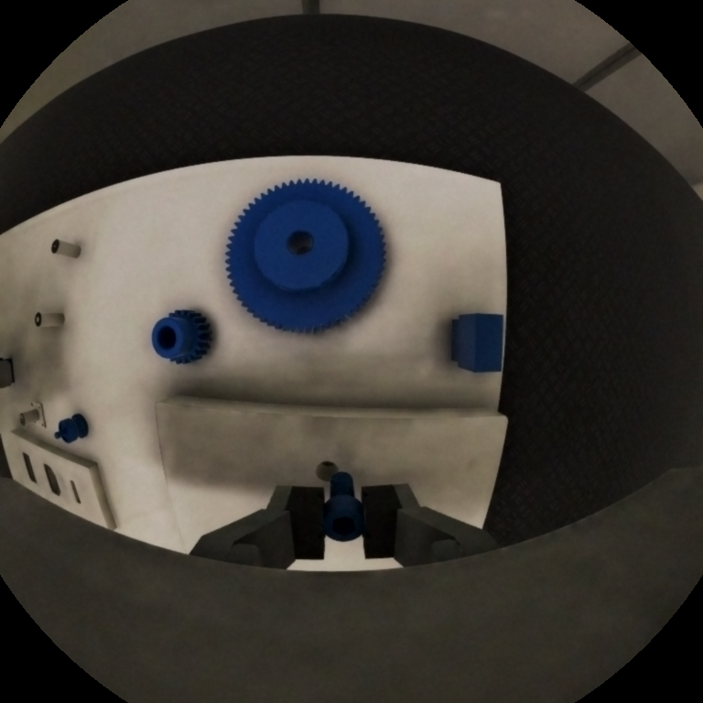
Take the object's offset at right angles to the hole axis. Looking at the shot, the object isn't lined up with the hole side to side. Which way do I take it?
Left
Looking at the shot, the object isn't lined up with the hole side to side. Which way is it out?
Right
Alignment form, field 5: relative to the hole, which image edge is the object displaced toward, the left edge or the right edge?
Right edge
